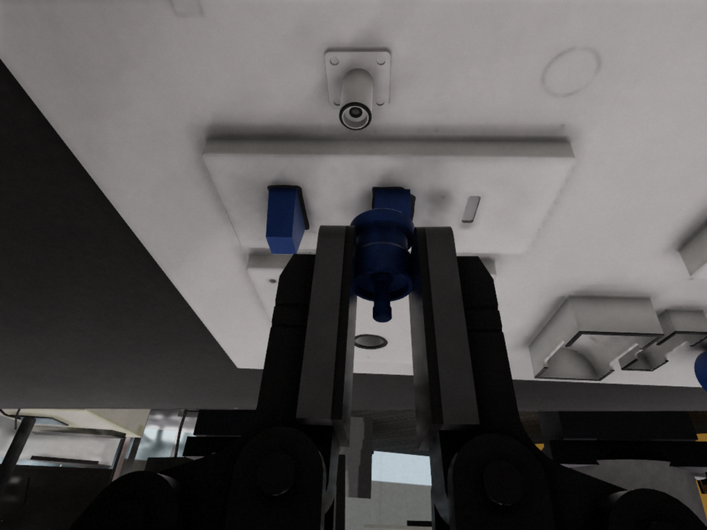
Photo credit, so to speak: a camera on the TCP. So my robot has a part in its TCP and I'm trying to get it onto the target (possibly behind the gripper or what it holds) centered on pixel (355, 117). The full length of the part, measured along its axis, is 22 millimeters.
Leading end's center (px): [381, 228]
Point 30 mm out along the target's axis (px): [348, 205]
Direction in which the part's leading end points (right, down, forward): [0.04, -0.83, 0.56]
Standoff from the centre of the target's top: 33.1 mm
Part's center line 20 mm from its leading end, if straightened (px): [380, 309]
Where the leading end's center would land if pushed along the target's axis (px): [383, 130]
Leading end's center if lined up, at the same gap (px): [347, 216]
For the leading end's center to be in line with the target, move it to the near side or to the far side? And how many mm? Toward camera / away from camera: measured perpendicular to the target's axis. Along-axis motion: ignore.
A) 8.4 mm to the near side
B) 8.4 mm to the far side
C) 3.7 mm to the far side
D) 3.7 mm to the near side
D
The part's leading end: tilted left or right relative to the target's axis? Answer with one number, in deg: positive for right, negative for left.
-1
